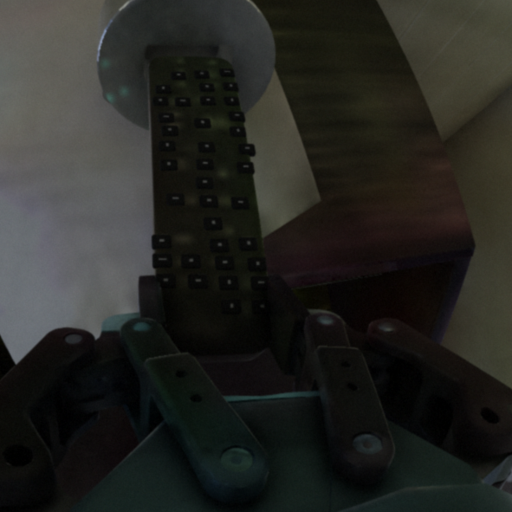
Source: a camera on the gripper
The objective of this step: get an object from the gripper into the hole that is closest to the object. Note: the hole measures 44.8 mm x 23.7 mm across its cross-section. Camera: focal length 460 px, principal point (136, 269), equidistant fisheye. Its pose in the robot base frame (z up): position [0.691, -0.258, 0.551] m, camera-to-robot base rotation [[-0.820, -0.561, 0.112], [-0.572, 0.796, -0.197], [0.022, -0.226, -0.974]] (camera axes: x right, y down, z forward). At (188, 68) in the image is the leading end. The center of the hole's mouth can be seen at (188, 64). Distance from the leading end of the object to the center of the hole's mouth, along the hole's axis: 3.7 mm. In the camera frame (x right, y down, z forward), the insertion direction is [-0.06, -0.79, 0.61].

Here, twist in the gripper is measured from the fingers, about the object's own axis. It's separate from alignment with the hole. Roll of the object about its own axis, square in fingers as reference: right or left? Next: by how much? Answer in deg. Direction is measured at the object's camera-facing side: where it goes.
left, 1.1°
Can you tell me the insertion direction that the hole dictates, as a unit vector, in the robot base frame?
[0.56, -0.72, -0.42]
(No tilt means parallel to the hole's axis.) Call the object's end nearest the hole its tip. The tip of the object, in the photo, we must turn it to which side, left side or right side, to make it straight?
left
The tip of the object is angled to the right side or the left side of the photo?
It is angled to the right side.
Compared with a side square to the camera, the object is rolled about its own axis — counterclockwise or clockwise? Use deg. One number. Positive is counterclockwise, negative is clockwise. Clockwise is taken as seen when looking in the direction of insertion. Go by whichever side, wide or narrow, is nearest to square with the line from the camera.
-9.9
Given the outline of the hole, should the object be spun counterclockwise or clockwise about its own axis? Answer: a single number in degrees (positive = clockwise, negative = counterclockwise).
0.7
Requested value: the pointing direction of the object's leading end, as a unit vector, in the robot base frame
[0.57, -0.81, -0.16]
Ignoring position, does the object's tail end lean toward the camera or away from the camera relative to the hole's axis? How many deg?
away, 13.7°
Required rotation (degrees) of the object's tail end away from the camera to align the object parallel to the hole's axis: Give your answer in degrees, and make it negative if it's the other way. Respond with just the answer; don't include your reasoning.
-13.7
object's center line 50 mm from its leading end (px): (197, 145)
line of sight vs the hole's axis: 28.2°
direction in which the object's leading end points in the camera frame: [-0.01, -0.92, 0.38]
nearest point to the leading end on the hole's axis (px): (189, 68)
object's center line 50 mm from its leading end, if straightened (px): (206, 122)
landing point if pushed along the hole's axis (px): (187, 65)
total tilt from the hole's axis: 15.6°
